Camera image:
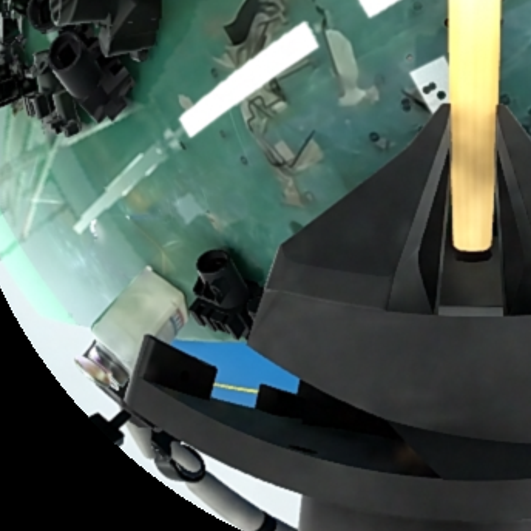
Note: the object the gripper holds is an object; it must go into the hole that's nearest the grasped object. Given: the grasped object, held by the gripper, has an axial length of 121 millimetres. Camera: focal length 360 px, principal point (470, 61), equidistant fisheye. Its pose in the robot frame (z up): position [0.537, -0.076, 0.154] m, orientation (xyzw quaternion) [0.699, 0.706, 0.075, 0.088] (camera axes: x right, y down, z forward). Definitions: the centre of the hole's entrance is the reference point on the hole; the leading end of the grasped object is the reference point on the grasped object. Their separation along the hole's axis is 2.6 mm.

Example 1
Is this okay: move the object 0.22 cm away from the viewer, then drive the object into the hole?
Not yet. That move goes the wrong way. Tilt the object's rear end 16° toward the viewer, pivoting on its leading end. Move the object 0.22 cm toward the viewer. Then push it straight in.
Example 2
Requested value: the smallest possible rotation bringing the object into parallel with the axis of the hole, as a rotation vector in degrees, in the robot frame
[0, 16, 1]
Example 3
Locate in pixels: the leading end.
(472, 246)
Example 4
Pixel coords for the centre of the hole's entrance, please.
(472, 254)
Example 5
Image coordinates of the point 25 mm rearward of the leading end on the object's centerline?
(472, 198)
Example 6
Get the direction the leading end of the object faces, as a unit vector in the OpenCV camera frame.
[-0.01, 0.96, 0.26]
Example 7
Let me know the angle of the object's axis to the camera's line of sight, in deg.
45
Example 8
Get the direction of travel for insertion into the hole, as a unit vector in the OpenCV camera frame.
[0.02, 0.85, 0.52]
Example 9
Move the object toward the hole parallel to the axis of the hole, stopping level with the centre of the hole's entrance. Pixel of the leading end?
(472, 249)
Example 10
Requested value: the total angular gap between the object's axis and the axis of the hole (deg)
16
